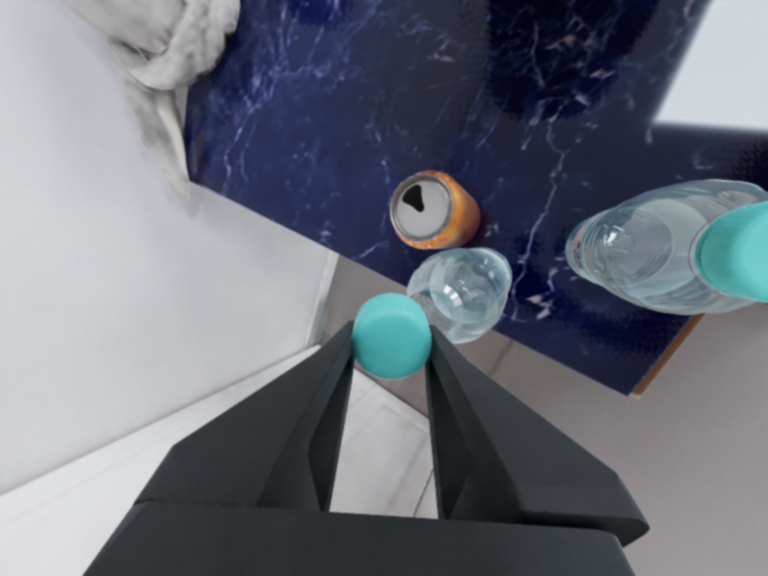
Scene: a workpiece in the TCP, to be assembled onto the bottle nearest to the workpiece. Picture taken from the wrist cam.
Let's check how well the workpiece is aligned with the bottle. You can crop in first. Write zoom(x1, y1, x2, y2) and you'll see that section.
zoom(310, 230, 510, 430)
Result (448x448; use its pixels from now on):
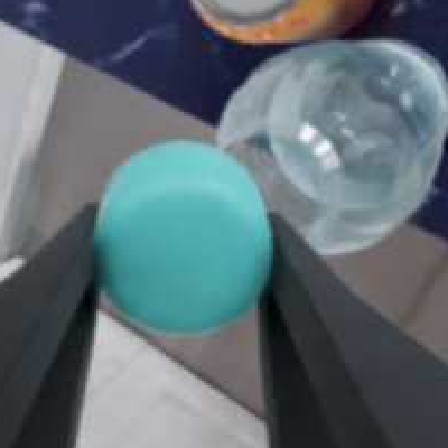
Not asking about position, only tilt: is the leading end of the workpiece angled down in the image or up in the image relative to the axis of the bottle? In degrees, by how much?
up, 7°
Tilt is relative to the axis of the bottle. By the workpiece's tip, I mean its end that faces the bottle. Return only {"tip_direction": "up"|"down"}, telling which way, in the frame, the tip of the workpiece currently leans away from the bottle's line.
{"tip_direction": "up"}
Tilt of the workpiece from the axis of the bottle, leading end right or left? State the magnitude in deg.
left, 26°
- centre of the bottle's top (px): (275, 183)
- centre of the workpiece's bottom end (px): (181, 219)
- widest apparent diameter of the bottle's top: 138 px
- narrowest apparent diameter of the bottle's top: 126 px
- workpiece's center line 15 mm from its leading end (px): (182, 257)
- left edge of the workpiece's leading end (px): (99, 223)
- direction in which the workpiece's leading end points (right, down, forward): [0.02, -0.28, 0.96]
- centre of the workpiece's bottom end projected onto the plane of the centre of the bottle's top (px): (243, 180)
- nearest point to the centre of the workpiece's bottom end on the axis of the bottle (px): (220, 224)
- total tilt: 27°
